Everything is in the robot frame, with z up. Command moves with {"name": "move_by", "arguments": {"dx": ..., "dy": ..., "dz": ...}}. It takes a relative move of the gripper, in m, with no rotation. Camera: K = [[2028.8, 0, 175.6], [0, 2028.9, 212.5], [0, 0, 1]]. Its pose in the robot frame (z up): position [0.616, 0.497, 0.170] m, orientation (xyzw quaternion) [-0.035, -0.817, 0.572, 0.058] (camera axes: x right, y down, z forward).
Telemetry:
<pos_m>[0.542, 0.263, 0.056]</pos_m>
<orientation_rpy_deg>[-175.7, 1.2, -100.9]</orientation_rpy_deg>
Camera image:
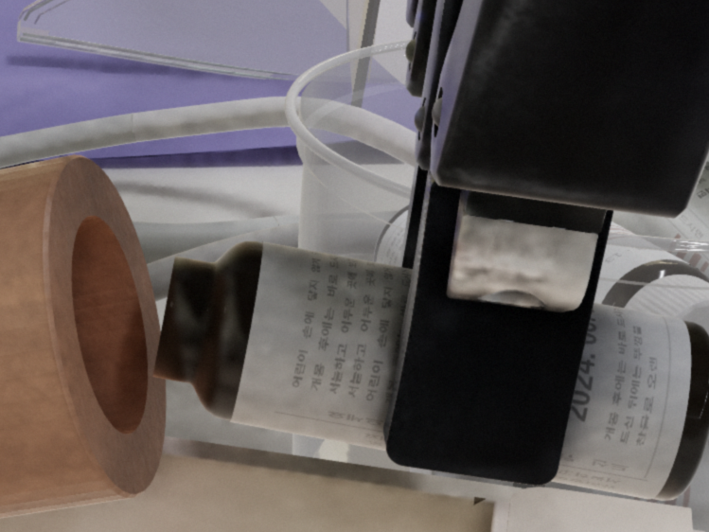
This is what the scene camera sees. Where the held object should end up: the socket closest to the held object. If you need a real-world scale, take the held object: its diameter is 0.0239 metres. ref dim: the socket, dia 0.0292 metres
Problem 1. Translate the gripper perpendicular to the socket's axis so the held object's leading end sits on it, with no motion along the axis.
{"name": "move_by", "arguments": {"dx": 0.000, "dy": -0.001, "dz": 0.000}}
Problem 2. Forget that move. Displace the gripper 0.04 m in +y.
{"name": "move_by", "arguments": {"dx": 0.000, "dy": 0.040, "dz": 0.000}}
